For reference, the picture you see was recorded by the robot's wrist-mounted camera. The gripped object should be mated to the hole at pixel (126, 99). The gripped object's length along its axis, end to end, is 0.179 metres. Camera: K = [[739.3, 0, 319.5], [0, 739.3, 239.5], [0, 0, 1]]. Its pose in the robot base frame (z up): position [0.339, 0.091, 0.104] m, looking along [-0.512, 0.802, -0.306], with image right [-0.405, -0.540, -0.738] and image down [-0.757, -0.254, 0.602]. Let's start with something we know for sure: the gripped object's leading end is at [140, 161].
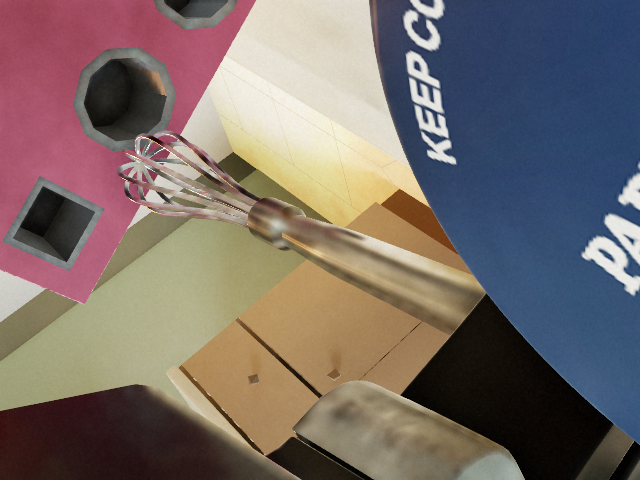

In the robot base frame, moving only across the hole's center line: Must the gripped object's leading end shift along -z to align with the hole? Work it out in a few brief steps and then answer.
Move down in the image ≈ -13.2 mm, along [-0.58, 0.00, 0.82]
Move farther from the camera ≈ -3.2 mm, along [-0.82, 0.00, -0.58]
z: -13.2 × 0.82 + -3.2 × -0.58 = -9.0 mm
Answer: Yes

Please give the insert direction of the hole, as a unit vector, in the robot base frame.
[0.00, 1.00, 0.00]

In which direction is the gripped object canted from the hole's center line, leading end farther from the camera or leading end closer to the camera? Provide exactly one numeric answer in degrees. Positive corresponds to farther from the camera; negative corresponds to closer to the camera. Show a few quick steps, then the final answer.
If it were straight, the gripped object would be seen about 22° from end-on
It's seen about 27° from end-on
Its tail end leans 27 - 22 = 5° farther from the camera, so its leading end points closer to the camera
Answer: -5

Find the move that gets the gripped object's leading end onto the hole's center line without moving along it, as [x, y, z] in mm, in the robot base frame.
[10.3, 0.0, -9.0]

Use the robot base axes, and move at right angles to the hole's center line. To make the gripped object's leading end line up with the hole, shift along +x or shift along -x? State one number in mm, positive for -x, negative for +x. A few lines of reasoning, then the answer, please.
Move down in the image ≈ -13.2 mm, along [-0.58, 0.00, 0.82]
Move farther from the camera ≈ -3.2 mm, along [-0.82, 0.00, -0.58]
x: -13.2 × -0.58 + -3.2 × -0.82 = 10.3 mm
Answer: -10.3
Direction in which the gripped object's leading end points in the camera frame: [-0.61, -0.27, 0.75]
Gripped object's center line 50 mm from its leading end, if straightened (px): [230, 206]
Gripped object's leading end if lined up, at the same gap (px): [147, 106]
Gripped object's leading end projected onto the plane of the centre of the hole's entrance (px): [119, 151]
